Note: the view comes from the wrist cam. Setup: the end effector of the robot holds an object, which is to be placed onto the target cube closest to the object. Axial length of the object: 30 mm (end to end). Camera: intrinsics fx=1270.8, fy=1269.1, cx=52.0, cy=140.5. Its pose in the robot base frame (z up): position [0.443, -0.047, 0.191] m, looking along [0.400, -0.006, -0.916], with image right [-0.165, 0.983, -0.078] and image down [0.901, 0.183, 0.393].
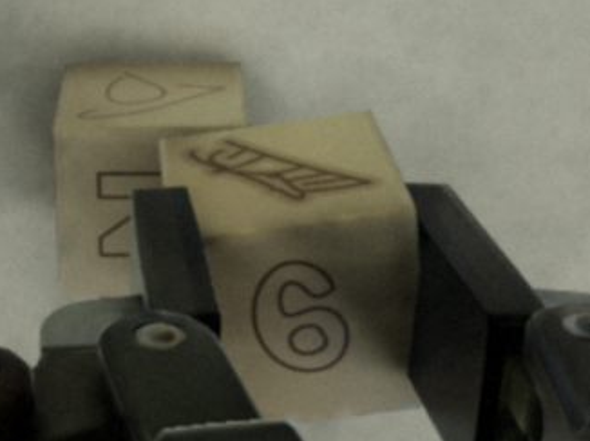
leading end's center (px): [273, 215]
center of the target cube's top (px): [151, 215]
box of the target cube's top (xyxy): [51, 125, 251, 299]
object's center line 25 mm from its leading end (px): [297, 308]
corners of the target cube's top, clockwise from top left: [51, 126], [251, 125], [247, 299], [58, 298]
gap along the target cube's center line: 8.9 mm
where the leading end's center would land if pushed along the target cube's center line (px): [268, 188]
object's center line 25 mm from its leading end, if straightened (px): [289, 302]
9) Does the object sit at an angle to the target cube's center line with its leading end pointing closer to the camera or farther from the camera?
closer
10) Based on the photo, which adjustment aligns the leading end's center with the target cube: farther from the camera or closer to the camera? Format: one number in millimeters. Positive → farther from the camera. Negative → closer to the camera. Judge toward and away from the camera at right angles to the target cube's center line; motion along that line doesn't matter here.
+3.0
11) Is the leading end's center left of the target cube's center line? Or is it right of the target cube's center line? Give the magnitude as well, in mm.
right, 18.0 mm
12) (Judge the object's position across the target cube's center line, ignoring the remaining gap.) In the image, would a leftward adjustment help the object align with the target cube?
Yes
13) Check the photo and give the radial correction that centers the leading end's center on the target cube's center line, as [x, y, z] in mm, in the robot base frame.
[8.0, -16.4, 0.0]
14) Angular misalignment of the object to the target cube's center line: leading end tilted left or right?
left
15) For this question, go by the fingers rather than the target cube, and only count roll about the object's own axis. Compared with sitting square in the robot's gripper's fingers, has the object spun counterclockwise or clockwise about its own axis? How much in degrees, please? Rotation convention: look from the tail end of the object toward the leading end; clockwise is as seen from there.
counterclockwise, 10°
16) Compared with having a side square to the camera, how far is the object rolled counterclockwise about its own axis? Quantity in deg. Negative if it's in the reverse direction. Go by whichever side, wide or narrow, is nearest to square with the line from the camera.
-6
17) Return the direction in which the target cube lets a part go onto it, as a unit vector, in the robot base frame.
[0.00, 0.00, -1.00]
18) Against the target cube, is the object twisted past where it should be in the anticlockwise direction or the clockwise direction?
anticlockwise
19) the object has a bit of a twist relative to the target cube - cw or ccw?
ccw
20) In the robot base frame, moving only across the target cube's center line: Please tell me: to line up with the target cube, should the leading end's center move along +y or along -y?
-y
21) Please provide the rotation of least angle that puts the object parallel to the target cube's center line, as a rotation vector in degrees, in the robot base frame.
[3, -1, 0]
